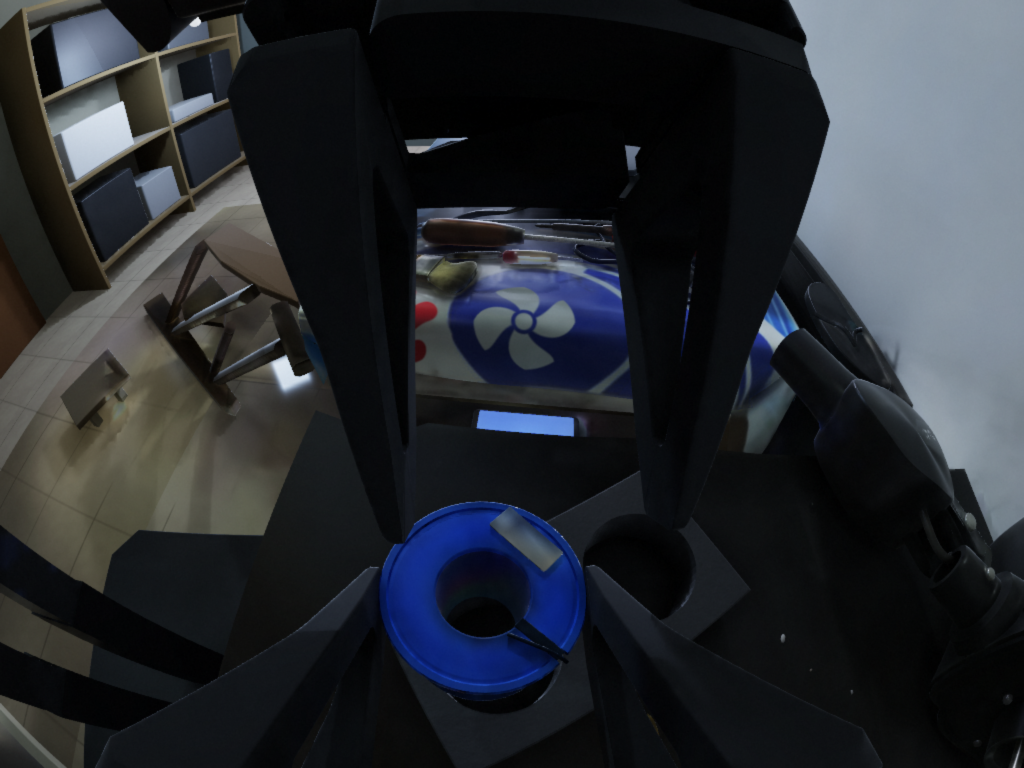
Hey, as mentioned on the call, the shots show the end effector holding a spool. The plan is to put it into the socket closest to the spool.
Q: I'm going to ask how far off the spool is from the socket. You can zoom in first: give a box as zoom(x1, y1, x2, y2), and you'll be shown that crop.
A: zoom(380, 468, 680, 768)
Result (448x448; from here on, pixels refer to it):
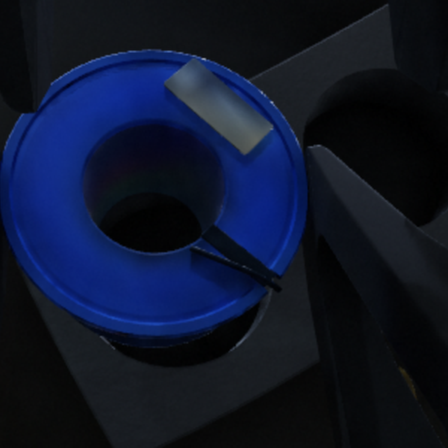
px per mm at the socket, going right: 3.9
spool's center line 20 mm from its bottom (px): [151, 217]
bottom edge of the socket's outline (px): [172, 367]
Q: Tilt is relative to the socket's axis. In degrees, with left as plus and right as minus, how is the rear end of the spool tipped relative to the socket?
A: -2°
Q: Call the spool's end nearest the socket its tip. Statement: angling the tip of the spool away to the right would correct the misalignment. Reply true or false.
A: true
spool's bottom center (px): [150, 240]
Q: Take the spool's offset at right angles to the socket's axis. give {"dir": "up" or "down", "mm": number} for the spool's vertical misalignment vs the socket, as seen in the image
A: {"dir": "up", "mm": 0.6}
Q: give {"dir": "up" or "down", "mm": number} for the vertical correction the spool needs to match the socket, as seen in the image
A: {"dir": "down", "mm": 0.6}
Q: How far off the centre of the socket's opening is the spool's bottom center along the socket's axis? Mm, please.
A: Unclear from nearly end-on: about 31 to 50 mm. A side view would settle it.
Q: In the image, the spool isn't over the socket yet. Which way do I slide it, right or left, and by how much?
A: Right, 5.0 mm
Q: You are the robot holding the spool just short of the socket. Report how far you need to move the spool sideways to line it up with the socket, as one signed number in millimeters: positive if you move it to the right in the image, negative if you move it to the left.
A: +5.0 mm
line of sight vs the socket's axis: 9°
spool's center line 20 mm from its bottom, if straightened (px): [147, 218]
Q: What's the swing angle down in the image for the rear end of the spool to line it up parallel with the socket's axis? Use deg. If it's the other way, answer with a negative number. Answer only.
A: 1
